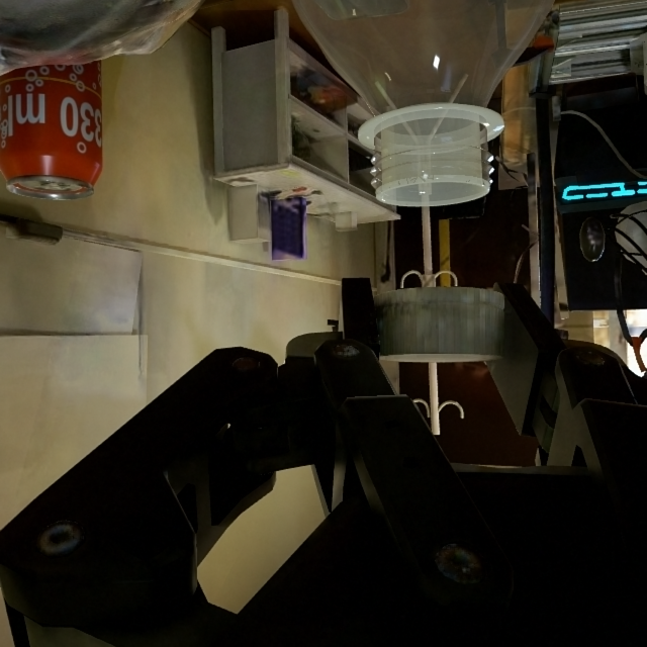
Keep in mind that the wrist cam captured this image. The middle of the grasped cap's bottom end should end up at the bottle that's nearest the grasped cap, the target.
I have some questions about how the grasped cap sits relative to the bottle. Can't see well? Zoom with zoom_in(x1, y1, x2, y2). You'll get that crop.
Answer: zoom_in(300, 130, 560, 390)
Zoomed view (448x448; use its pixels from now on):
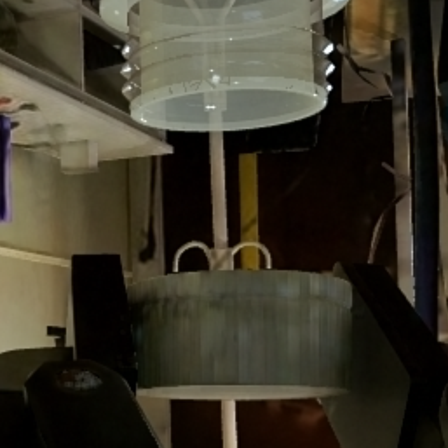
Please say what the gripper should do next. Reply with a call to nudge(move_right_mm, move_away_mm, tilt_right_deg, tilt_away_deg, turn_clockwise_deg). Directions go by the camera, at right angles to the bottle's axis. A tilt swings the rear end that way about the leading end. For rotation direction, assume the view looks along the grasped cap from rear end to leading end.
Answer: nudge(-0.5, -10.6, 1, 5, 0)
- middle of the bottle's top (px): (227, 111)
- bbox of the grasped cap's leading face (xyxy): [126, 268, 351, 303]
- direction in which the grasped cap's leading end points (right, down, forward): [0.01, -0.99, 0.12]
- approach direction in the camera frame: [-0.03, -1.00, 0.03]
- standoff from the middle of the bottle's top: 2.21 cm
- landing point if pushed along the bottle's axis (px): (231, 127)
